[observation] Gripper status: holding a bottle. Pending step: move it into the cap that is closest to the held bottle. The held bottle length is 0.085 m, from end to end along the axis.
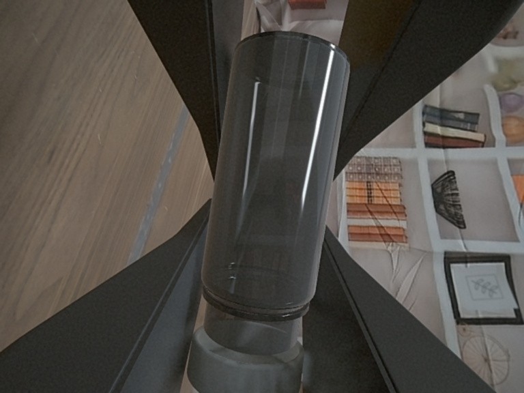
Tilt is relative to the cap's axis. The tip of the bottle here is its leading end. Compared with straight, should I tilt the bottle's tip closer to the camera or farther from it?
Closer to the camera.
